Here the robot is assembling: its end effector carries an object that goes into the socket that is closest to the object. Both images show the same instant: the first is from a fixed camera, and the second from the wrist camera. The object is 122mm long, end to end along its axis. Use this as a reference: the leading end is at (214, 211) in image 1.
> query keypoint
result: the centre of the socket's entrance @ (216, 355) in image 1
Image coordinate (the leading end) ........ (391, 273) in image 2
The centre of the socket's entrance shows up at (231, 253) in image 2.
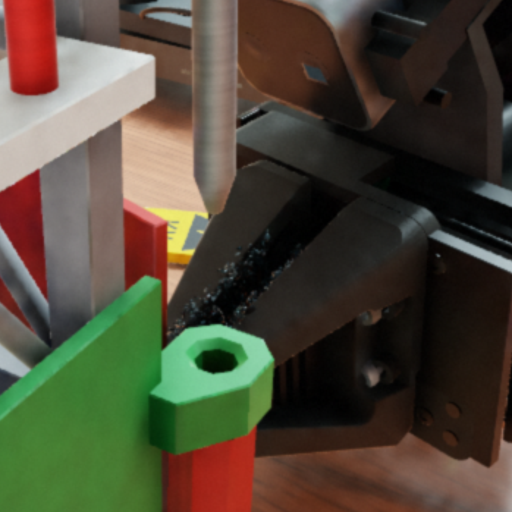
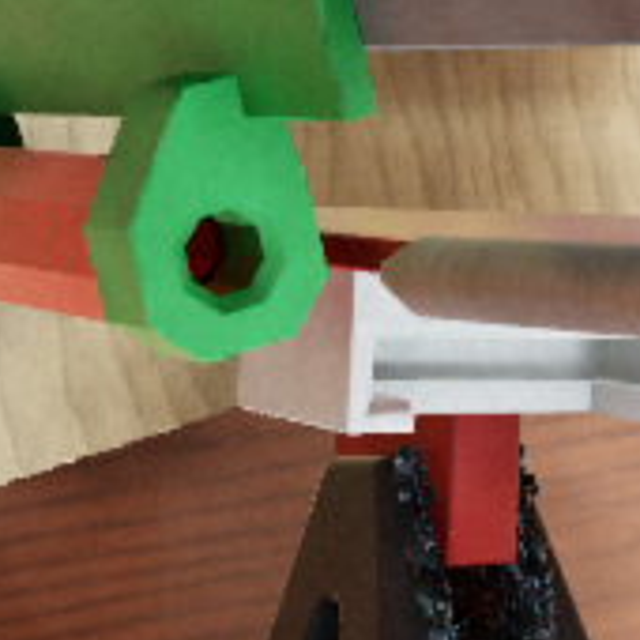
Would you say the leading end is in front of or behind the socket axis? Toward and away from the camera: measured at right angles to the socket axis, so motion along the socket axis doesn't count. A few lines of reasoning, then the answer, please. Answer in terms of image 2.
Image 2: leading end at (391, 273), socket at (231, 253)
Image 1: leading end at (214, 211), socket at (216, 355)
Let g be the gap along the axis, d the offset away from image 2's camera, and s the offset downward in image 2
s ≈ 0.0 mm
In image 2 it looks 11.7 mm out along the axis: 0.42 g + 0.91 d = 11.7
In image 1 it looks 20.8 mm out along the axis: 0.81 g + 0.45 d + 0.38 s = 20.8
Solving: g = 24.9 mm, d = 1.4 mm
So: Behind

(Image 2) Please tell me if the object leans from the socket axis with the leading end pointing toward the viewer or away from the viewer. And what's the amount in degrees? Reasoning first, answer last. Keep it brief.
If it were straight, the object would be seen about 28° from end-on
It's seen about 28° from end-on
Its rear end leans 28 - 28 = 0°
So: 0°

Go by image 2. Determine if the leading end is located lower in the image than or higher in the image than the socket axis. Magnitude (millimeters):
0.0 mm

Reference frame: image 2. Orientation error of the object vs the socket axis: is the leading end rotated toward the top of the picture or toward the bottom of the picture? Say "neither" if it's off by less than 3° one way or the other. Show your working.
Leading end at (391, 273)
30 mm back along its center line: (611, 289)
If it were straight, that would be at (605, 299)
The difference has a component of 11.2 px toward the top of the picture
At about 15.52 px/mm, that's 11.2 / 15.52 = 0.7 mm
Its rear end leans asin(0.7 / 30) = 1° that way, so its leading end points toward the bottom of the picture
So: neither
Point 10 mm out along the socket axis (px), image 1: (218, 301)
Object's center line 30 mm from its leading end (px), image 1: (214, 8)
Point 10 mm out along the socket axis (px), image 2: (285, 260)
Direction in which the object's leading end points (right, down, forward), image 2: [-0.53, 0.00, 0.85]
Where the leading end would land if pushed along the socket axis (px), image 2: (248, 256)
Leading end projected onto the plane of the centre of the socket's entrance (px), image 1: (210, 350)

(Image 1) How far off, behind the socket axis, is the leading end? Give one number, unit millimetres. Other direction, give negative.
+1.2

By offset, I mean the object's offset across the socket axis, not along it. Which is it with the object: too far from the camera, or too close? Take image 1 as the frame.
Too far from the camera, 1.2 mm.
